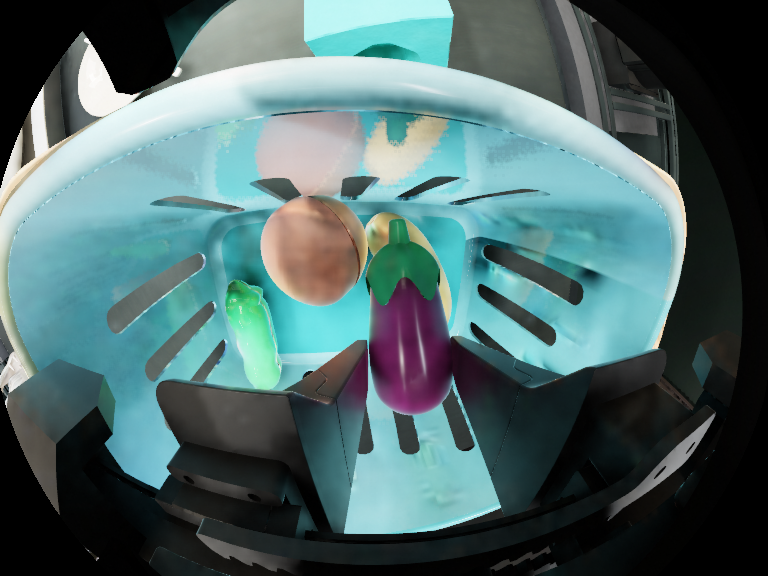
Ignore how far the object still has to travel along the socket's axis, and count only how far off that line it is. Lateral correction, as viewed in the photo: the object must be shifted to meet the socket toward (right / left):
Right
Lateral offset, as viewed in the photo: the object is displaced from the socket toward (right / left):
Left
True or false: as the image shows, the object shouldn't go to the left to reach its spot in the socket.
True
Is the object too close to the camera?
No.
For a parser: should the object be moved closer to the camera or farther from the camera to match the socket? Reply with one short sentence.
It should be moved closer to the camera.
